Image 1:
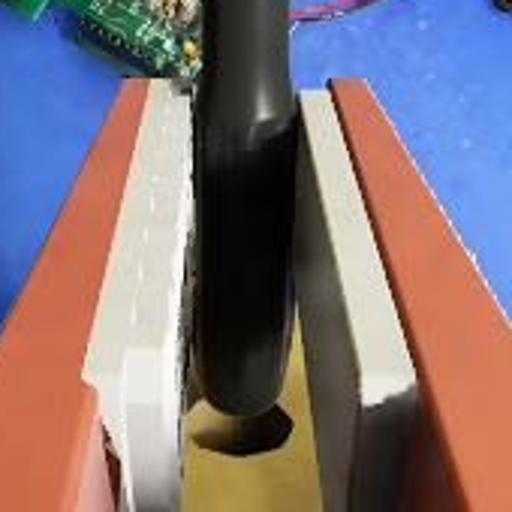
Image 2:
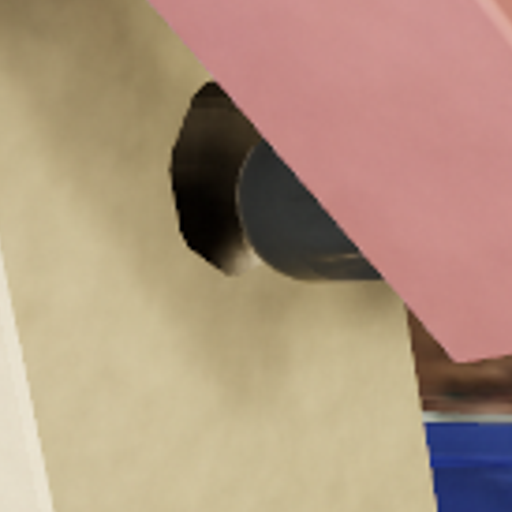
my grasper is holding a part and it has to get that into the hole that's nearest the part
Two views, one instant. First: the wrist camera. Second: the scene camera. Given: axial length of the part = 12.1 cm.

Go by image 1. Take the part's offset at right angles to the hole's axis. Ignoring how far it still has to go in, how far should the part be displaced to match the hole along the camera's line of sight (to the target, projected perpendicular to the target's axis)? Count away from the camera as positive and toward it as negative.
-2.6 mm

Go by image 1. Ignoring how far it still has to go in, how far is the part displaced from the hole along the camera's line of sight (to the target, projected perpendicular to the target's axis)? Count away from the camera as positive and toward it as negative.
+2.6 mm

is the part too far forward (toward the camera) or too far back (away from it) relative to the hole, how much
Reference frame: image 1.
too far back, 2.6 mm

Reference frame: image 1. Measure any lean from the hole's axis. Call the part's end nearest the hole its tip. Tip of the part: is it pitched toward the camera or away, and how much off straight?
Away, 14°

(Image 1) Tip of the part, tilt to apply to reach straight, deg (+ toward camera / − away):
14°
